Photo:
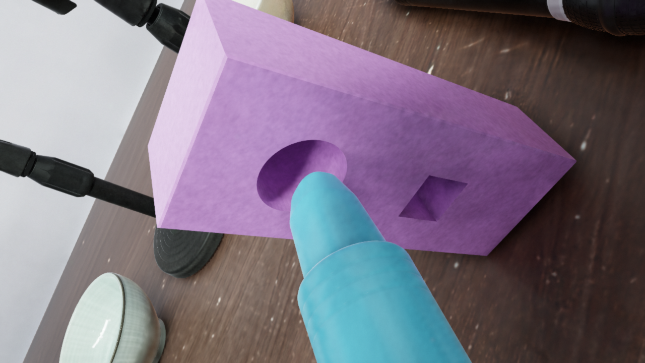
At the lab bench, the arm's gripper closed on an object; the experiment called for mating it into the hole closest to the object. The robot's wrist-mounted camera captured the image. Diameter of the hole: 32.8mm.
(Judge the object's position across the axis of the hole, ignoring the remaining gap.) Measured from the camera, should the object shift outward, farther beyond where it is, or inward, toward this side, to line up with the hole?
Outward
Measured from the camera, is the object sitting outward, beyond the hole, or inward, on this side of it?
Inward
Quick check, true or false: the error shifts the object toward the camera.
True
